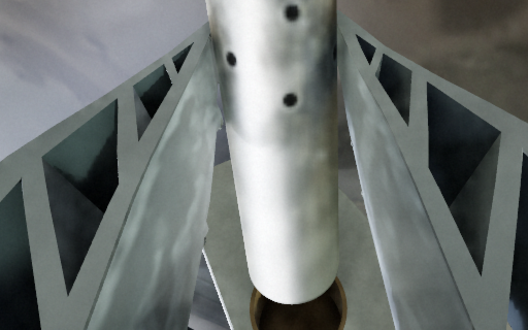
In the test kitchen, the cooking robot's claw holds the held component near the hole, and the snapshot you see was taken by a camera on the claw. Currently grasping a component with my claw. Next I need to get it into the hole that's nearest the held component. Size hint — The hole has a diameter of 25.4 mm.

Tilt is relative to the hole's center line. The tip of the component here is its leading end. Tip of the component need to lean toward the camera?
No
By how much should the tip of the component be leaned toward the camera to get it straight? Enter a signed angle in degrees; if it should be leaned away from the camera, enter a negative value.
-8.4°
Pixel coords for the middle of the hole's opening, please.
(298, 302)
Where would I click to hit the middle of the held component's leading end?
(293, 259)
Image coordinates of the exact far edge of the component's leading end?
(289, 224)
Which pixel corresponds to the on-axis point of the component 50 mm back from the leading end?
(278, 79)
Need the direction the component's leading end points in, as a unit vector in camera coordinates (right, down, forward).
[0.06, 0.92, 0.39]
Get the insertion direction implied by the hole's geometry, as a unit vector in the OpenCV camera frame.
[0.07, 0.85, 0.52]
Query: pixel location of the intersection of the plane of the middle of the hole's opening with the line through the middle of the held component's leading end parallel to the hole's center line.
(297, 301)
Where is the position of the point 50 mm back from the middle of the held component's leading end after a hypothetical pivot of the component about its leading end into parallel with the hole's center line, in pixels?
(276, 97)
